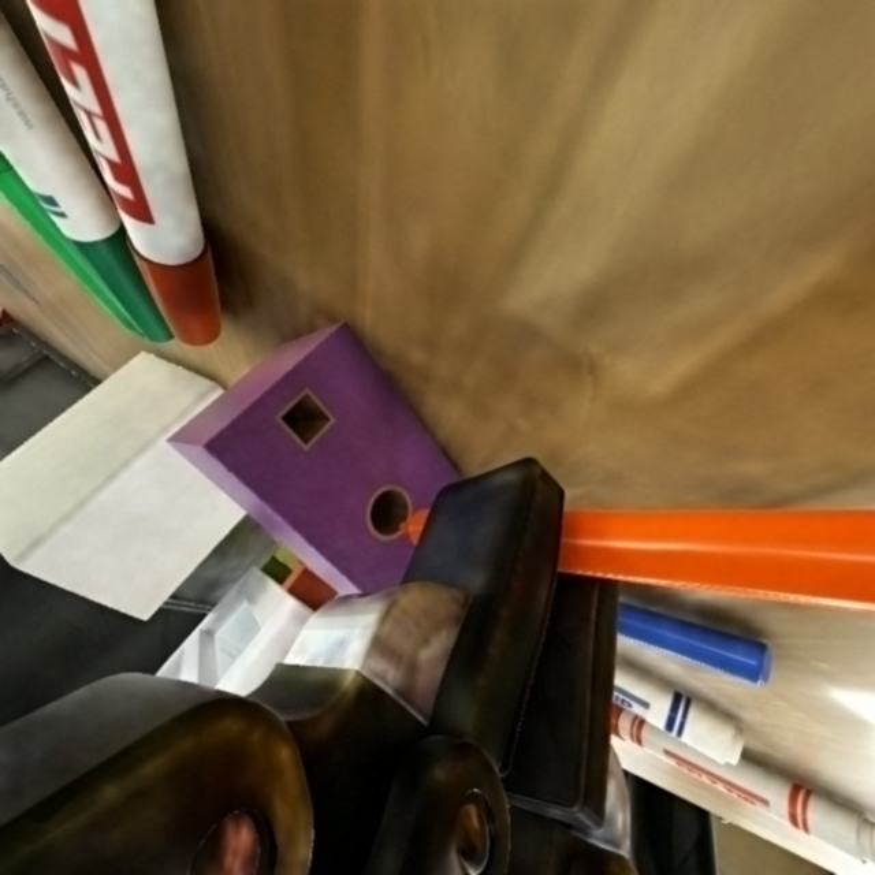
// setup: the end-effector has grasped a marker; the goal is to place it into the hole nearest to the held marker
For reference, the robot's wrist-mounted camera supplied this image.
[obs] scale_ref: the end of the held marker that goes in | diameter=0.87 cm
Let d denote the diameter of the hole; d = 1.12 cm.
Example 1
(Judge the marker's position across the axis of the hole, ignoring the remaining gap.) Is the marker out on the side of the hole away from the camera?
Yes
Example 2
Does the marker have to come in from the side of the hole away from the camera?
Yes
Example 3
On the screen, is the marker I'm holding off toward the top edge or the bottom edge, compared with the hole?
bottom
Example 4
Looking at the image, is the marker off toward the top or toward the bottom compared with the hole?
It's off toward the bottom of the image.
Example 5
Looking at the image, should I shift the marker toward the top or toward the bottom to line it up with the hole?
Shift it toward the top of the image.
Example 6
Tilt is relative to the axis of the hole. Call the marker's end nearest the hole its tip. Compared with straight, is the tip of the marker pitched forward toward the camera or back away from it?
The tip is pitched back away from the camera.
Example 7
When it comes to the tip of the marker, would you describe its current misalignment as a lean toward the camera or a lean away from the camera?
Away
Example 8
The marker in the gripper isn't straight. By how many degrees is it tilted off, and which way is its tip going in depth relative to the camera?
7°, tip away from the camera
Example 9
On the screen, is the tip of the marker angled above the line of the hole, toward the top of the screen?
No
